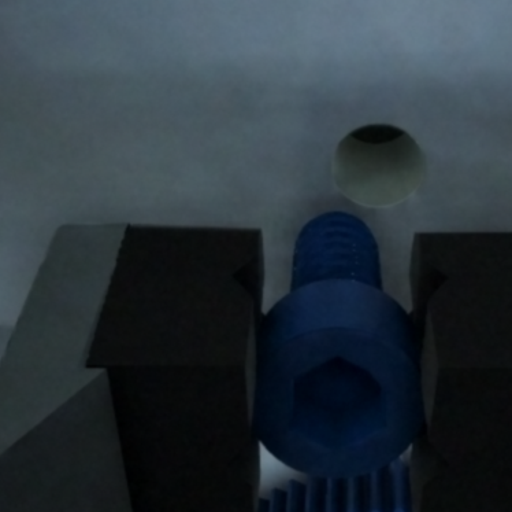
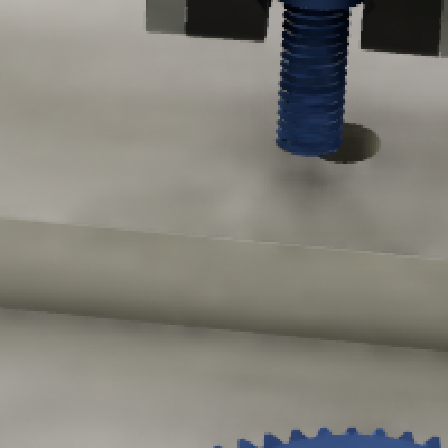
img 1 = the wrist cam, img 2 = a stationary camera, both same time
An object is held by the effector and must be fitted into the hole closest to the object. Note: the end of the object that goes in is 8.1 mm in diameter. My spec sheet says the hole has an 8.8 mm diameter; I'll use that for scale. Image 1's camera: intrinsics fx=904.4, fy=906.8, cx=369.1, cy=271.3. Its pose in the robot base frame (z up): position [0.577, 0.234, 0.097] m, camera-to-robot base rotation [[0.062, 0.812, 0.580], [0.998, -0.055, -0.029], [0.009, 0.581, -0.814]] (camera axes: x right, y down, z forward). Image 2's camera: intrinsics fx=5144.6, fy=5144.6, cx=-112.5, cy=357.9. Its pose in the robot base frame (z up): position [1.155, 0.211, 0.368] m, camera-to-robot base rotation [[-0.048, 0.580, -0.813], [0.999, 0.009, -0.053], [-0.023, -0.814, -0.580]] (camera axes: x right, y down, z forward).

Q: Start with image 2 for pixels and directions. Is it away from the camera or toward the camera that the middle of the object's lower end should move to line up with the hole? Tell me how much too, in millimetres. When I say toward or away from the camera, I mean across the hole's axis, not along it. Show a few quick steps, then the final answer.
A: Image 2: leading end at [308, 145], hole at [343, 142]
Image 1: leading end at [336, 251], hole at [378, 167]
Let g be the gap along the axis, d the offset away from image 2's camera, and s the offset to the right in image 2
s ≈ -4.3 mm
In image 2 it looks -0.5 mm out along the axis: 0.84 g + 0.55 d = -0.5
In image 1 it looks 7.9 mm out along the axis: 0.48 g - 0.87 d + 0.01 s = 7.9
Solving: g = 4.0 mm, d = -6.9 mm
Final answer: Away, 6.9 mm
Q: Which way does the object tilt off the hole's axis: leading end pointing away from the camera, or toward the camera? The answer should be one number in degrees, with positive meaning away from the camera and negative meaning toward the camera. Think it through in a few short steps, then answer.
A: Leading end at [308, 145]
10 mm back along its center line: [313, 69]
If it were straight, that would be at [310, 76]
The difference has a component of 8.5 px away from the camera
At about 4.41 px/mm, that's 8.5 / 4.41 = 1.9 mm
Its tail end leans asin(1.9 / 10) = 11° that way, so its leading end points toward the camera
Final answer: -11
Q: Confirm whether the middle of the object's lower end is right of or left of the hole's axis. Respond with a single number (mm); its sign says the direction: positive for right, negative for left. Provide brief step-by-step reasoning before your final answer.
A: Leading end at [308, 145], hole at [343, 142]
Gap along the axis ≈ 3.9 mm
Pushed straight in, it lands at [307, 172]
Its miss has a component of 34.9 px left
Scale that way ≈ 8.15 px/mm
Offset = 34.9 / 8.15 = 4.3 mm
Final answer: -4.3
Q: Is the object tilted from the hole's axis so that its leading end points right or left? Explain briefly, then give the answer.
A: Leading end at [308, 145]
10 mm back along its center line: [313, 69]
If it were straight, that would be at [310, 76]
The difference has a component of 2.7 px right
At about 8.28 px/mm, that's 2.7 / 8.28 = 0.3 mm
Its tail end leans asin(0.3 / 10) = 2° that way, so its leading end points left
Final answer: Left
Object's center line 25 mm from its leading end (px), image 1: [337, 386]
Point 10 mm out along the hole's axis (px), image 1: [380, 223]
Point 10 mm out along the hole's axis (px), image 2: [345, 73]
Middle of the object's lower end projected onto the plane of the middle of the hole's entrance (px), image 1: [337, 229]
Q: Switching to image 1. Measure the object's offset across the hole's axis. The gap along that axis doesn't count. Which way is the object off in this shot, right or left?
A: It's off to the left.
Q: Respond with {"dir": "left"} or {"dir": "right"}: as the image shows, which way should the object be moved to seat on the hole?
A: {"dir": "right"}
